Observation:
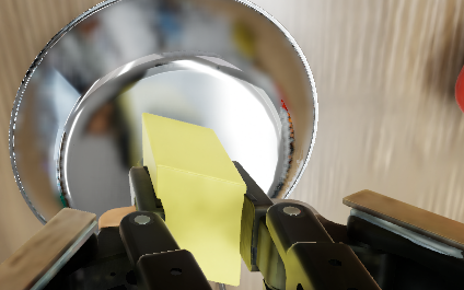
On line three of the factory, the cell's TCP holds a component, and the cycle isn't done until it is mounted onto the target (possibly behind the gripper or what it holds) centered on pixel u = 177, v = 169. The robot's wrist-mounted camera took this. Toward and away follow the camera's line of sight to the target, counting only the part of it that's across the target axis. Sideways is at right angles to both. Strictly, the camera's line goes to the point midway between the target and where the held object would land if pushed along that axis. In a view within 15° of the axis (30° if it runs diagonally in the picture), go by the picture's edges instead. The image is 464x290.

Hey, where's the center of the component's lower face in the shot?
(177, 166)

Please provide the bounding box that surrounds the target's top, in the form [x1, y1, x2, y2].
[63, 59, 290, 260]

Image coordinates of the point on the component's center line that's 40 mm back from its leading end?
(200, 229)

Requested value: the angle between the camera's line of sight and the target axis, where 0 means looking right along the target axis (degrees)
33°

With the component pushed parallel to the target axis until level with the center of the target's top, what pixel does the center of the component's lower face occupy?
(175, 161)

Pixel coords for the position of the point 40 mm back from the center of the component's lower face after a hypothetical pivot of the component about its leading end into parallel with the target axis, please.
(209, 228)

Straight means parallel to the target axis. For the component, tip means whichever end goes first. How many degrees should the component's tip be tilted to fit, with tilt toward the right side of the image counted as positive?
-4°

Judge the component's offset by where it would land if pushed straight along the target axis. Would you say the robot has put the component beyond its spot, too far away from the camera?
No
